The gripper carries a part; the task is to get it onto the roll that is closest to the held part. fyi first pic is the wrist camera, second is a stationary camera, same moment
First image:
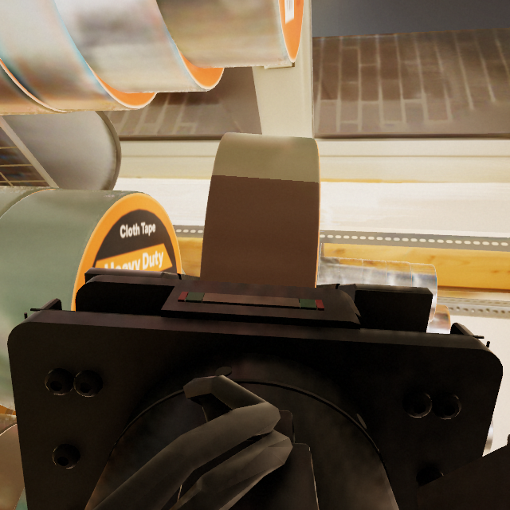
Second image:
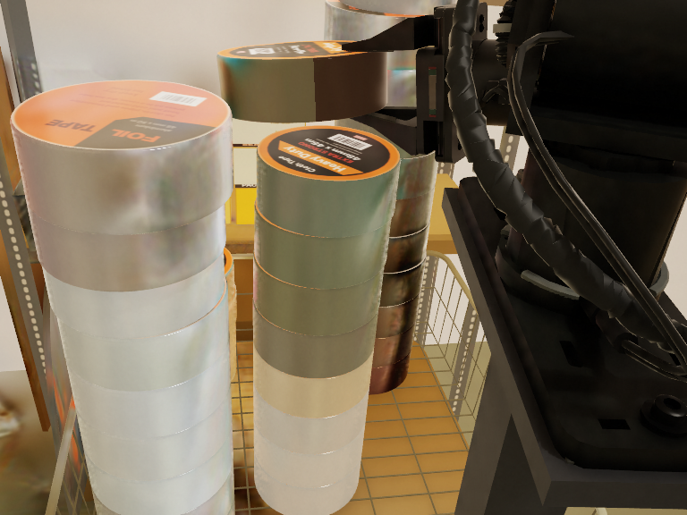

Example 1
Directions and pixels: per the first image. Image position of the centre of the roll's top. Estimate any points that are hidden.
(141, 304)
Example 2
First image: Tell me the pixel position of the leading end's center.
(219, 260)
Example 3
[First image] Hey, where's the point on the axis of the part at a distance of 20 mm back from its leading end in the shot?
(256, 262)
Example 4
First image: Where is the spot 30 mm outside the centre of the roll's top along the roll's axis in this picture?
(192, 309)
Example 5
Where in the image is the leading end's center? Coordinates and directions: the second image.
(305, 106)
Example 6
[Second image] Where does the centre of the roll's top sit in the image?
(329, 150)
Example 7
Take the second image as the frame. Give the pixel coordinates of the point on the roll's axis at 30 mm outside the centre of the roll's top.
(330, 117)
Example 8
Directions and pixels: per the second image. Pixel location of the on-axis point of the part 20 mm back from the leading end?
(303, 81)
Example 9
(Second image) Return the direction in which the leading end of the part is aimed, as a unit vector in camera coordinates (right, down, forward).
[0.03, 0.92, 0.40]
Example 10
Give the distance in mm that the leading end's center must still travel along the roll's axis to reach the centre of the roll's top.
43.5 mm
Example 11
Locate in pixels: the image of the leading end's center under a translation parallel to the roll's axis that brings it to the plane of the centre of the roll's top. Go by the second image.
(303, 156)
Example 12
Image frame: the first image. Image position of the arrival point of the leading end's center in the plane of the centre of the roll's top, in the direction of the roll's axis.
(144, 255)
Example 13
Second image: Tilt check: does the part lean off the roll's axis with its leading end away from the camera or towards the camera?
towards
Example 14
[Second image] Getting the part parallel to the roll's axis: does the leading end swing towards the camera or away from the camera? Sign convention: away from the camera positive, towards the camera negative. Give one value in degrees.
8
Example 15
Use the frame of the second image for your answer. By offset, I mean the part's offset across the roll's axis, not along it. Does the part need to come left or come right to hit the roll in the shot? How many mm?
Right, 21.5 mm
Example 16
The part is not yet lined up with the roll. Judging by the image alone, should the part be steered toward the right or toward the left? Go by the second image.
Toward the right
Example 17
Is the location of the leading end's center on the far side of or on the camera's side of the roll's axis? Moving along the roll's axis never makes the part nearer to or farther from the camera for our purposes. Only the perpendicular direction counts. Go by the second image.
camera's side
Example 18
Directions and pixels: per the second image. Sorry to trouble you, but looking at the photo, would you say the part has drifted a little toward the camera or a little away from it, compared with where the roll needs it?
toward
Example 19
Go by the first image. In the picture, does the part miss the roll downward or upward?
It misses upward in the picture.
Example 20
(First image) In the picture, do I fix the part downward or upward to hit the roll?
Fix it downward in the picture.
